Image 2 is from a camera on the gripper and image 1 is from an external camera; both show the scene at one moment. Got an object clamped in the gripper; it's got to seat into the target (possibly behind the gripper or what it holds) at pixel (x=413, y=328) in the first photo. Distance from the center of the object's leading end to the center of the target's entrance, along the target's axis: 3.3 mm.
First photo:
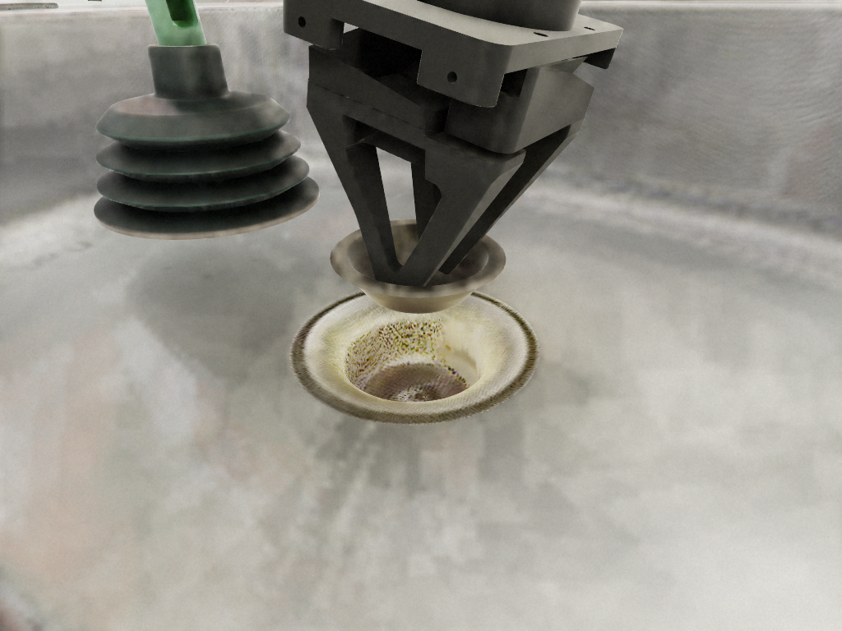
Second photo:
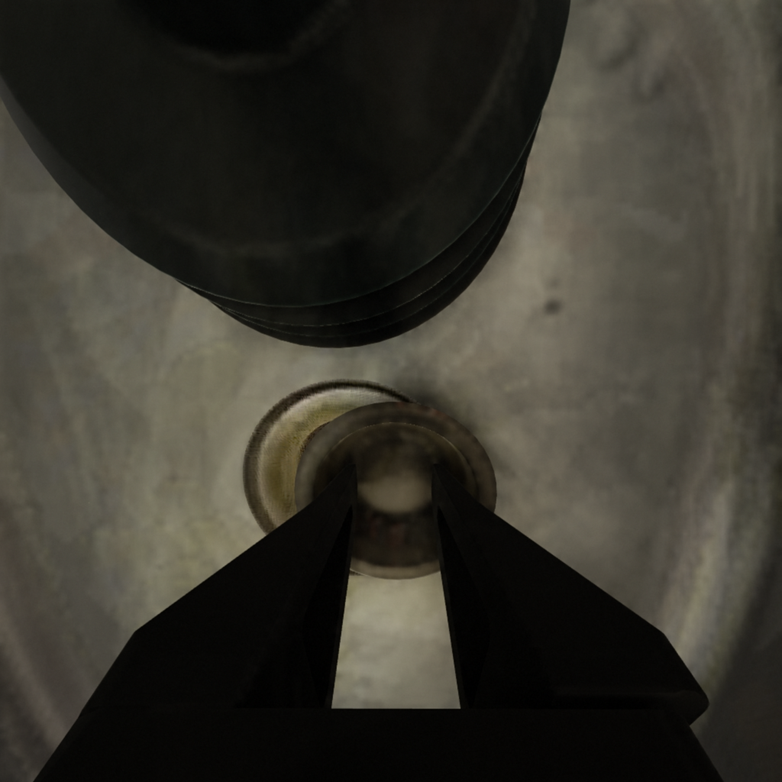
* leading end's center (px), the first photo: (417, 290)
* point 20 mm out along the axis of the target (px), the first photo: (411, 281)
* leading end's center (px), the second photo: (395, 473)
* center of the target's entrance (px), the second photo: (343, 494)
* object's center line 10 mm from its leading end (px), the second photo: (394, 487)
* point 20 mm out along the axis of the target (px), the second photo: (333, 526)
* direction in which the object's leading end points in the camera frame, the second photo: [0.03, -0.25, 0.97]
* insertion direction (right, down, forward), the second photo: [0.02, -0.22, 0.98]
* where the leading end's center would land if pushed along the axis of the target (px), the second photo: (395, 469)
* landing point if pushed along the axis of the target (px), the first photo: (418, 296)
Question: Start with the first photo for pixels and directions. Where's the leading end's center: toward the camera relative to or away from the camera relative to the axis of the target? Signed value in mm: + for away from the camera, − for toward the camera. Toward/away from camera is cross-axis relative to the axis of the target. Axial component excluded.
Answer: 24.6
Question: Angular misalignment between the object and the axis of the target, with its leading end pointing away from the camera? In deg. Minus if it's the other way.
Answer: 1
